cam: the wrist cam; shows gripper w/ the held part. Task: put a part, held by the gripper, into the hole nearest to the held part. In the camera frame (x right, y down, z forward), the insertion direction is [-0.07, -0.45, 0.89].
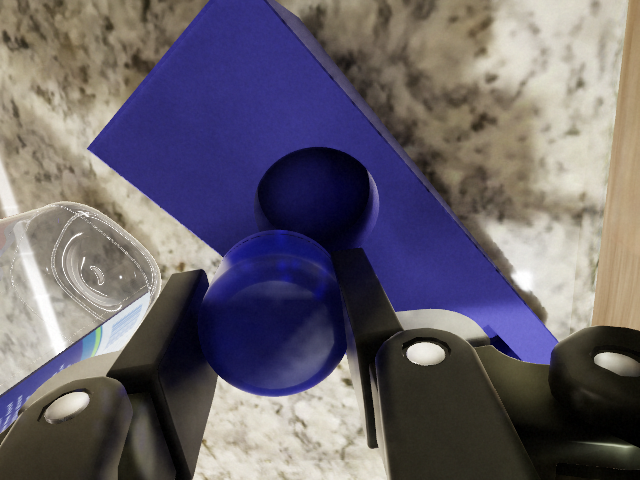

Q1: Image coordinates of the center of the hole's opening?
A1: (317,209)
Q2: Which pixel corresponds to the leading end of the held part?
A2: (278,290)
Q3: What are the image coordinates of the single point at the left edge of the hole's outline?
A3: (254,212)
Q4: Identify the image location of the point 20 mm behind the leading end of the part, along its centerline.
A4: (275,331)
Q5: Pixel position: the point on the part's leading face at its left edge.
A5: (214,294)
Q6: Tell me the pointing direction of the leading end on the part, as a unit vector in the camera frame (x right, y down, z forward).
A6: [-0.07, -0.26, 0.96]
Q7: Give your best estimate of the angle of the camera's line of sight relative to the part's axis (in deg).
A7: 23°
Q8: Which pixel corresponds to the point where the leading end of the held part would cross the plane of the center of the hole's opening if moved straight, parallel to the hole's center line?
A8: (279,264)
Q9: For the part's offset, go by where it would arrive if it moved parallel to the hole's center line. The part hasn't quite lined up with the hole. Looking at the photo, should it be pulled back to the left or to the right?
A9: It should be pulled back to the right.
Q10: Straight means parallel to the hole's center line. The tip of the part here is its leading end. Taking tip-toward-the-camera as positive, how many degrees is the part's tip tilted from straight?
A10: -11 degrees
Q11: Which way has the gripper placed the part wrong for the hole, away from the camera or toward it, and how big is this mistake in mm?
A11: Away from the camera, 15.5 mm.
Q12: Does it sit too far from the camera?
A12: Yes.
